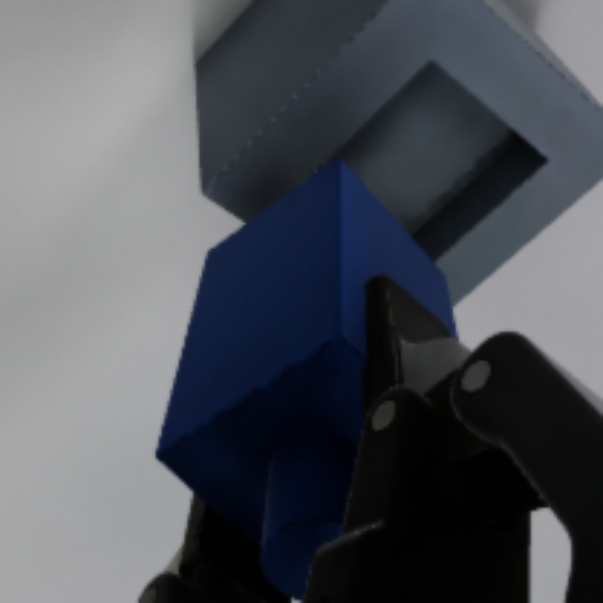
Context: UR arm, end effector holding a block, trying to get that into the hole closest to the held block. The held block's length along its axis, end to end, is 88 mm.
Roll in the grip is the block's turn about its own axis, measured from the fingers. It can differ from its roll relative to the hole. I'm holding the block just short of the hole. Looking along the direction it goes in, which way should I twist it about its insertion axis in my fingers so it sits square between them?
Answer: Counterclockwise
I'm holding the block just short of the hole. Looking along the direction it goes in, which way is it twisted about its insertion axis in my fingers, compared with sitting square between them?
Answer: Clockwise
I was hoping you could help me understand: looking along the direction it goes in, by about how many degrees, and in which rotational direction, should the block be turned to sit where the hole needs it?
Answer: 8° counterclockwise
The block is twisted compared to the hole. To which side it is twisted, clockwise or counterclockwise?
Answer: Clockwise
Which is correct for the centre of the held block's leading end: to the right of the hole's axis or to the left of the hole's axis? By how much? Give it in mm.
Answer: Left, 33.8 mm
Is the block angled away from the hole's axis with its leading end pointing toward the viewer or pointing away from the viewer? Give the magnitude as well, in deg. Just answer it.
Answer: Away, 9°
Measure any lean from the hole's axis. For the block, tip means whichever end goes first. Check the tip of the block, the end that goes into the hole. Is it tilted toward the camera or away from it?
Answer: Away from it
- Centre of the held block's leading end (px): (326, 264)
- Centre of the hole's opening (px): (426, 173)
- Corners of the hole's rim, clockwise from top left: (299, 186), (431, 58), (550, 160), (422, 273)
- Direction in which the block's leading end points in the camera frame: [0.05, -0.36, 0.93]
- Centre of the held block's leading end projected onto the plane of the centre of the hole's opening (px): (313, 210)
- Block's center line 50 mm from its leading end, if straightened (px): (363, 418)
